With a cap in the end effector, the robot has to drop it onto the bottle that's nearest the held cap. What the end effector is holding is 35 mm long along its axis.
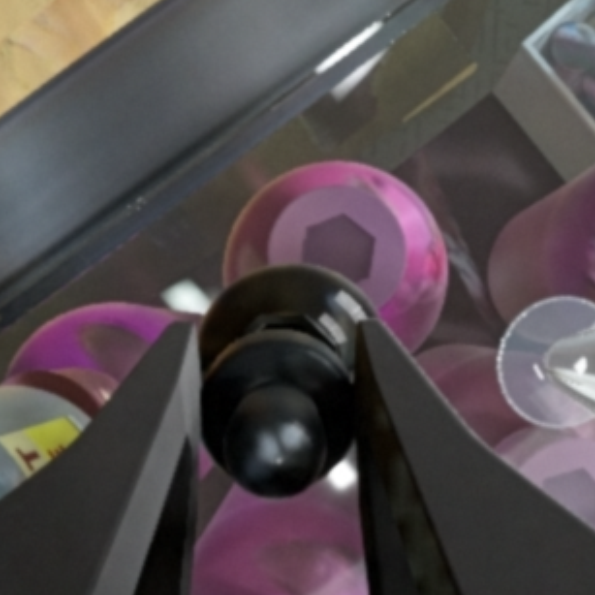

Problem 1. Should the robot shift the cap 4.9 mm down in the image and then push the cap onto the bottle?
No. That move goes the wrong way. Tilt the cap's tail end 3° left and 6° up in the image, pivoting on its leading end. Move the cap 4.9 mm up in the image. Then push it straight on.

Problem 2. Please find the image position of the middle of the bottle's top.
[281, 367]

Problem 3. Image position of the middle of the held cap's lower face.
[278, 400]

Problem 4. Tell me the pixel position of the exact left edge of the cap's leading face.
[203, 399]

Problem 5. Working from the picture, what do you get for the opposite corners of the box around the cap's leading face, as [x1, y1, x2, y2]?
[203, 328, 352, 469]

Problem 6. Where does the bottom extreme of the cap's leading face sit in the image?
[278, 470]

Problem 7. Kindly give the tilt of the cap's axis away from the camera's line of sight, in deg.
12°

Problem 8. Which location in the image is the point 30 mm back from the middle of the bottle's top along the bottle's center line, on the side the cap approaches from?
[264, 381]

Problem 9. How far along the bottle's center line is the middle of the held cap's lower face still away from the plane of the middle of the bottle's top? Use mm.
Unclear when looking along the axis: roughly 0 to 4 mm. A side view would help.

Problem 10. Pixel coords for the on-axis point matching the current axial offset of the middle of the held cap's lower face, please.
[280, 367]

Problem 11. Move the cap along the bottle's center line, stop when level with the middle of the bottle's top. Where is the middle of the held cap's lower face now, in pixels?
[278, 399]
